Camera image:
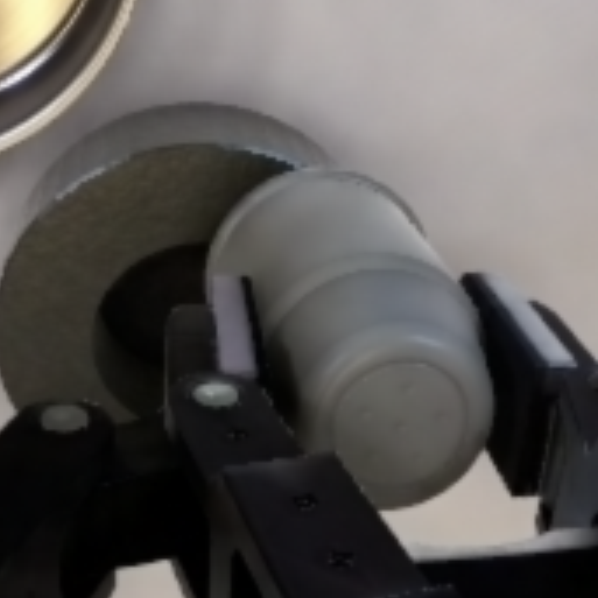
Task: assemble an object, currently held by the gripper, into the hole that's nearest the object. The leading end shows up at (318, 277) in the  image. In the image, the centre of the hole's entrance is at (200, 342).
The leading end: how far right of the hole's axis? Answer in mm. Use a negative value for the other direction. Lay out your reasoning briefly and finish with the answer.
Leading end at (318, 277), hole at (200, 342)
Gap along the axis ≈ 6.4 mm
Pushed straight in, it lands at (313, 263)
Its miss has a component of 127.7 px right
Scale that way ≈ 4.75 px/mm
Offset = 127.7 / 4.75 = 26.9 mm
Answer: 26.9

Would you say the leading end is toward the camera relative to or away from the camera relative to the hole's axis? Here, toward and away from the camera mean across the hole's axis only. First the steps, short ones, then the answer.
Leading end at (318, 277), hole at (200, 342)
Gap along the axis ≈ 6.4 mm
Pushed straight in, it lands at (313, 263)
Its miss has a component of 50.4 px toward the camera
Scale that way ≈ 4.18 px/mm
Offset = 50.4 / 4.18 = 12.1 mm
Answer: toward

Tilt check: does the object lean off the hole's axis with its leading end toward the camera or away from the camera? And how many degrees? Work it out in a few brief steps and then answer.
Leading end at (318, 277)
50 mm back along its center line: (367, 368)
If it were straight, that would be at (369, 413)
The difference has a component of 42.1 px toward the camera
At about 5.22 px/mm, that's 42.1 / 5.22 = 8.1 mm
Its tail end leans asin(8.1 / 50) = 9° that way, so its leading end points away from the camera
Answer: 9 degrees away
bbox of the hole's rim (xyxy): [91, 242, 309, 431]
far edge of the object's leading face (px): (340, 378)
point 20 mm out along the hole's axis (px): (206, 392)
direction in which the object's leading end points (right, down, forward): [-0.01, -0.18, 0.98]
